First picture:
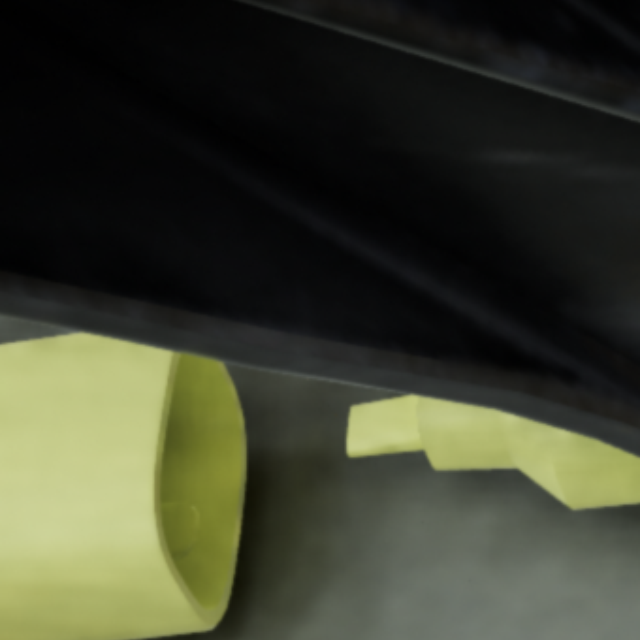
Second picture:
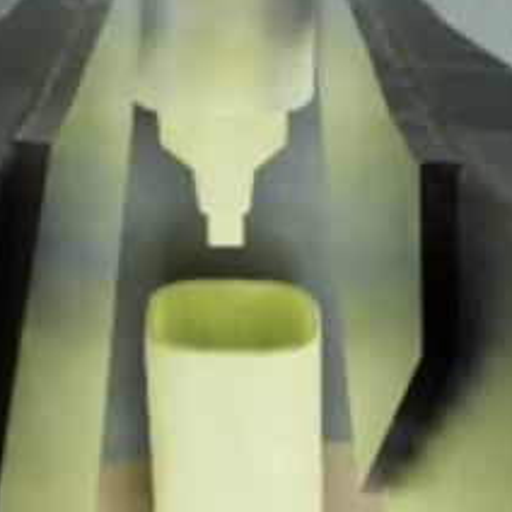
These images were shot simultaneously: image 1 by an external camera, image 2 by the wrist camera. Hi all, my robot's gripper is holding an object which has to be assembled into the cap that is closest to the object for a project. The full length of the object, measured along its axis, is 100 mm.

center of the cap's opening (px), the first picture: (203,471)
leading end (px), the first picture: (350,431)
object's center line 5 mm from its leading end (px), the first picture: (416,422)
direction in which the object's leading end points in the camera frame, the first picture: [-0.99, 0.13, 0.10]
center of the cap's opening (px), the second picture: (231,315)
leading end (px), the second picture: (225,243)
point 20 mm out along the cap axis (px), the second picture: (227,180)
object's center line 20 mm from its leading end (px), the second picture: (222,105)
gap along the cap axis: 12 mm
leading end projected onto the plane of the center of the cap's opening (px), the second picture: (228,323)
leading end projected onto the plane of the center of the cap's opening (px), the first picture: (195,452)
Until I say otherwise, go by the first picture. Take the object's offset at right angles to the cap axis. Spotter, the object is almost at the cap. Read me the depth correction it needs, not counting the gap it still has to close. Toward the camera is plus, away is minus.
-1 mm
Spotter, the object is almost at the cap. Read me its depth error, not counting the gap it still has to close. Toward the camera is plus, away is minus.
+1 mm
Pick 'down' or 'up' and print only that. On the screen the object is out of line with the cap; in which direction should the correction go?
down
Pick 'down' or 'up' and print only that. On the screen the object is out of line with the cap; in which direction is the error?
up
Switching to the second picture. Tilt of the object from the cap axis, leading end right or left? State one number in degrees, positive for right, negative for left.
-1
